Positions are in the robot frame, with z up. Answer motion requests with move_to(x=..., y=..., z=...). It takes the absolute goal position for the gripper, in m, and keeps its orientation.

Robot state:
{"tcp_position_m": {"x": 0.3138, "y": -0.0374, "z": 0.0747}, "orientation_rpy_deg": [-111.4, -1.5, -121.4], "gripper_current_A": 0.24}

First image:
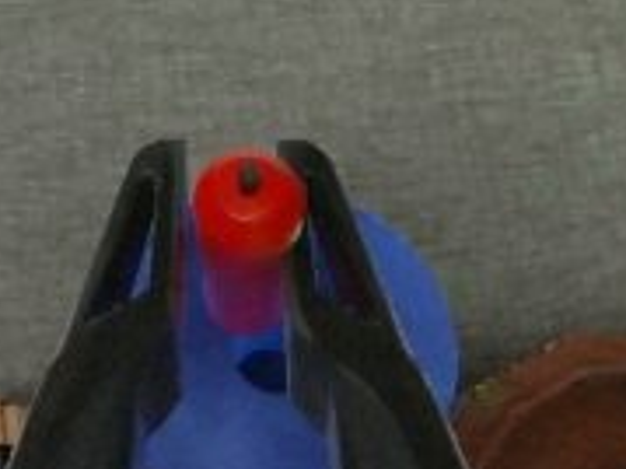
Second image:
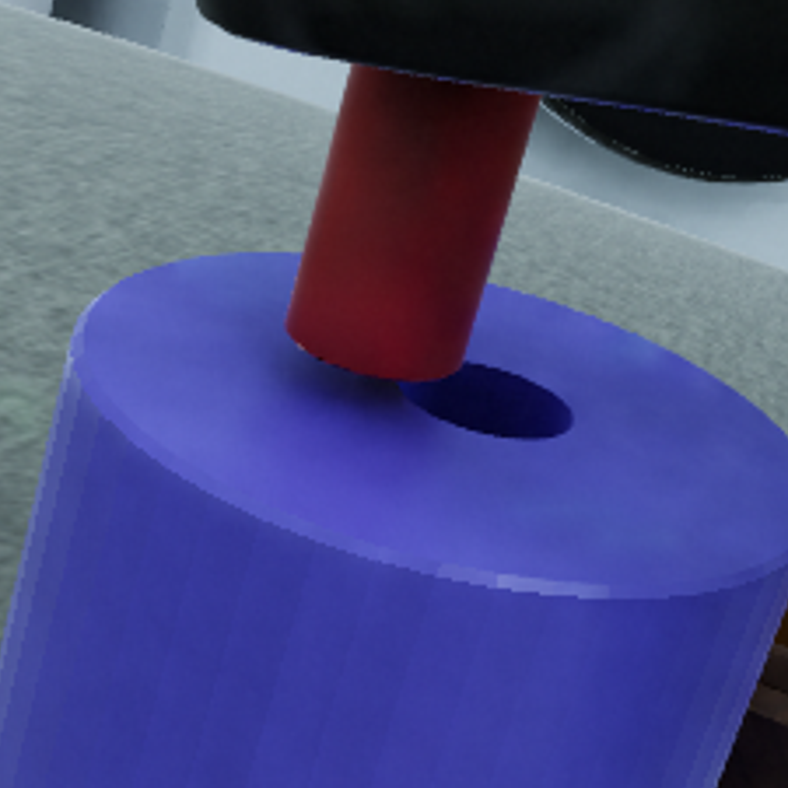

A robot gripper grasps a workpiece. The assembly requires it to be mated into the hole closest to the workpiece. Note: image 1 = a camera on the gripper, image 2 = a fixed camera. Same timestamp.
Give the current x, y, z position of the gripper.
{"x": 0.3138, "y": -0.0374, "z": 0.0747}
